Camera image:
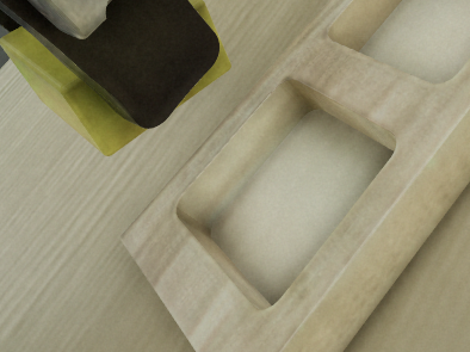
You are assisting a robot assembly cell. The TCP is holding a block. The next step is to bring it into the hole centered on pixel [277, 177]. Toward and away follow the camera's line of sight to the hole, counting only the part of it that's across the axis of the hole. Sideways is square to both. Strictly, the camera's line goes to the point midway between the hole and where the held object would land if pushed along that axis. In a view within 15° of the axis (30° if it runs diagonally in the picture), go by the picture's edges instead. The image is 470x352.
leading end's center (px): (136, 86)
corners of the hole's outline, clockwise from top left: (287, 73), (406, 140), (263, 318), (169, 208)
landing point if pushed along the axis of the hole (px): (193, 132)
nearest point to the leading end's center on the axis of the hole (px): (218, 126)
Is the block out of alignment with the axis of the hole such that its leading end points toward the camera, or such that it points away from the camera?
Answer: away
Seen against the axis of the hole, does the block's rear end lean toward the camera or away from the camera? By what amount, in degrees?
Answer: toward, 6 degrees
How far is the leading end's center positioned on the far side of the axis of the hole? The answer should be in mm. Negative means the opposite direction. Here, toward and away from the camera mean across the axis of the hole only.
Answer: 32.6
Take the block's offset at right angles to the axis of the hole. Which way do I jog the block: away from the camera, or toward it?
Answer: toward
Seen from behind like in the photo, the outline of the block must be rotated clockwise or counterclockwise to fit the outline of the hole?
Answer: clockwise
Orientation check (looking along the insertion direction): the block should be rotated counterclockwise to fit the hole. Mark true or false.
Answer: False
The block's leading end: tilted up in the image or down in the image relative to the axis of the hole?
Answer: down
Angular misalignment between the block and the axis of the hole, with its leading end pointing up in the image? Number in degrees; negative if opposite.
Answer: -18
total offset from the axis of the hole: 32.9 mm
